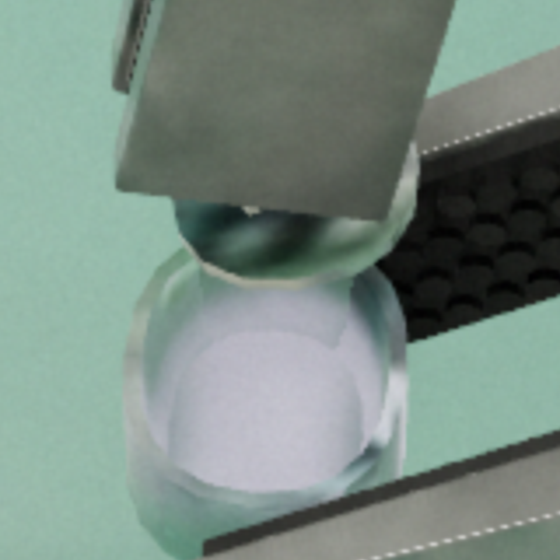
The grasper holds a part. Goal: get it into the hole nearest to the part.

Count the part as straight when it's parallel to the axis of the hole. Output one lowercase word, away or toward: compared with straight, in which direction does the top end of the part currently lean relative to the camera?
away
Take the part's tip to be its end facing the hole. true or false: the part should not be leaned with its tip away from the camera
false
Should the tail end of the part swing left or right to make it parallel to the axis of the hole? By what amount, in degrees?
Right, 8°
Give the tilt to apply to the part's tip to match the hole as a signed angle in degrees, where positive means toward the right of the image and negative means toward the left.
-8°
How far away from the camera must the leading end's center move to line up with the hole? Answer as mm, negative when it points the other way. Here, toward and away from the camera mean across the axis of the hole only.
-8.7
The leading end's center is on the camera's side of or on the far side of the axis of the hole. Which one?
Far side
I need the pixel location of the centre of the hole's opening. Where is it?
(266, 365)
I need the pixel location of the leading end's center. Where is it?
(295, 181)
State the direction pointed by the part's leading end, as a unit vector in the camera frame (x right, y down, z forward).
[0.14, 0.70, 0.71]
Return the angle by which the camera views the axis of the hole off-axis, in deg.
33°
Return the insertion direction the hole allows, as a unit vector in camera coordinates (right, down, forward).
[-0.01, 0.56, 0.83]
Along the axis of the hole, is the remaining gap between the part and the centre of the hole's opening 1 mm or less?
No
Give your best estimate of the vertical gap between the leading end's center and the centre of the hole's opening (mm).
13.8 mm
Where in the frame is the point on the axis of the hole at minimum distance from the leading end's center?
(267, 272)
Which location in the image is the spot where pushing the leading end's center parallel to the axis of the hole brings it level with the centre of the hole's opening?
(293, 276)
